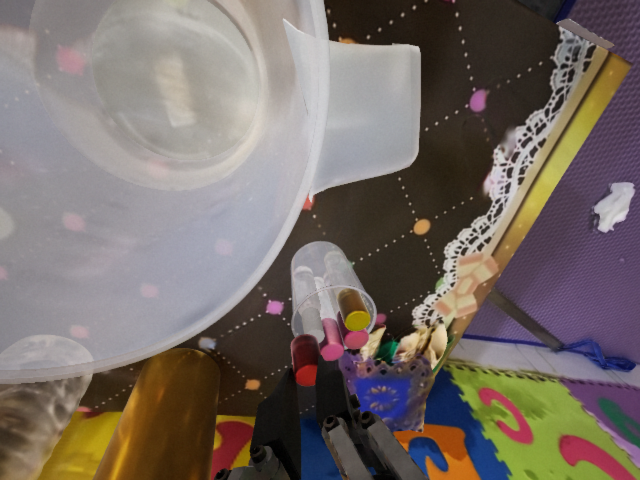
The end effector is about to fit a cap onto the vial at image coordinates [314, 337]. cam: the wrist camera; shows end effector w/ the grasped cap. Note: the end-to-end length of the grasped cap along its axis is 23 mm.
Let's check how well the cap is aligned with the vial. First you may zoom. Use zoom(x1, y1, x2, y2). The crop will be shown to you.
zoom(240, 300, 340, 400)
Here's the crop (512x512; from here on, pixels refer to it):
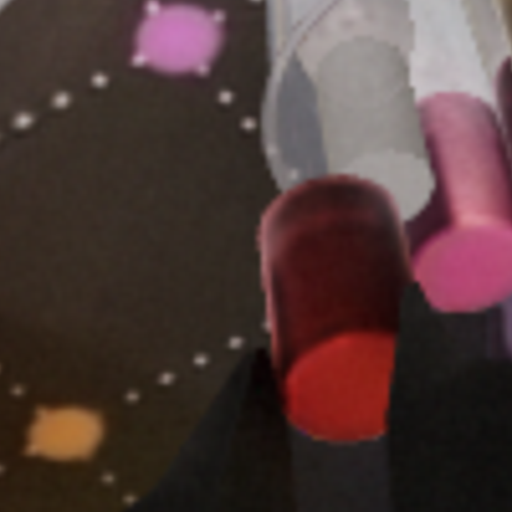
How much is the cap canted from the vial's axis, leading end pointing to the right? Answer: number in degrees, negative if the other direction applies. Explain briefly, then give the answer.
Leading end at (330, 227)
20 mm back along its center line: (354, 367)
If it were straight, that would be at (351, 367)
The difference has a component of 2.8 px to the right
At about 9.4 px/mm, that's 2.8 / 9.4 = 0.3 mm
Its tail end leans asin(0.3 / 20) = 1° that way, so its leading end points to the left
Answer: -1
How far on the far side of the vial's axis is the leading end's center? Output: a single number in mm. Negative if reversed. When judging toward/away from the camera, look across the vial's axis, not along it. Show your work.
Leading end at (330, 227), vial at (383, 189)
Gap along the axis ≈ 6.4 mm
Pushed straight on, it lands at (324, 187)
Its miss has a component of 14.1 px nearer to the camera
Scale that way ≈ 6.01 px/mm
Offset = 14.1 / 6.01 = 2.3 mm
Answer: -2.3
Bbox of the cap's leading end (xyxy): [259, 173, 399, 278]
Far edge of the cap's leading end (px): (339, 276)
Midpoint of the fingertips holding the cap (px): (350, 327)
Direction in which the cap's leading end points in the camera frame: [-0.17, -0.46, 0.87]
